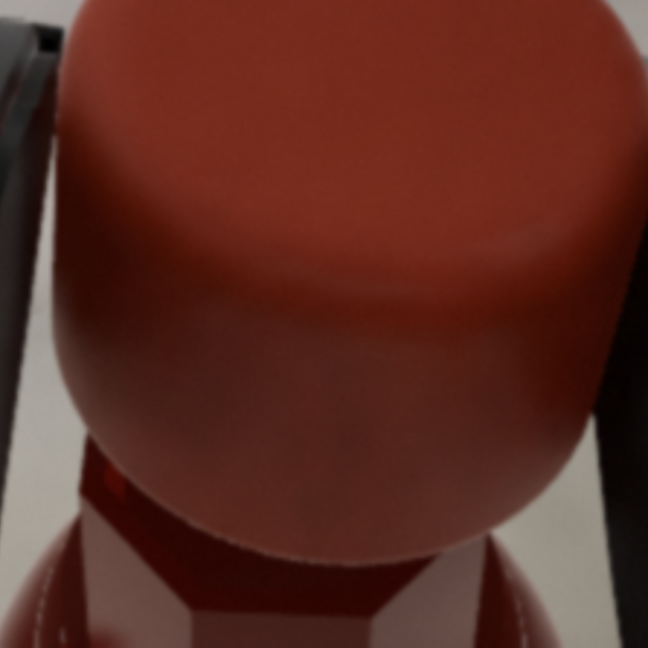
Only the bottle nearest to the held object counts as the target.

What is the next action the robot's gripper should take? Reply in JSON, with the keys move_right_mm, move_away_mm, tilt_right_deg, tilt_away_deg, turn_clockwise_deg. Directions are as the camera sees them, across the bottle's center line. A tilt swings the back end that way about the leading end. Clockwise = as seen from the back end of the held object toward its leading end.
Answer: {"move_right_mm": -2.0, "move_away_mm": 0.2, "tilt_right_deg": -4, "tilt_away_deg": 0, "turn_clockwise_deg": 0}
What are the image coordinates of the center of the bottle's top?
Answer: (286,422)
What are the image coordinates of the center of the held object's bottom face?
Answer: (324,315)
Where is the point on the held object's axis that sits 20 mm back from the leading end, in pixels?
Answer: (364,50)
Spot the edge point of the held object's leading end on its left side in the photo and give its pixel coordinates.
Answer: (53,289)
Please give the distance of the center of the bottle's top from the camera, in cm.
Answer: 11.4 cm
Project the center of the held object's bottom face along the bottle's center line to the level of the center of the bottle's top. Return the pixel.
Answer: (320,427)
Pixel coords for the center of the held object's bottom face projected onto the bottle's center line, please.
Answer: (289,311)
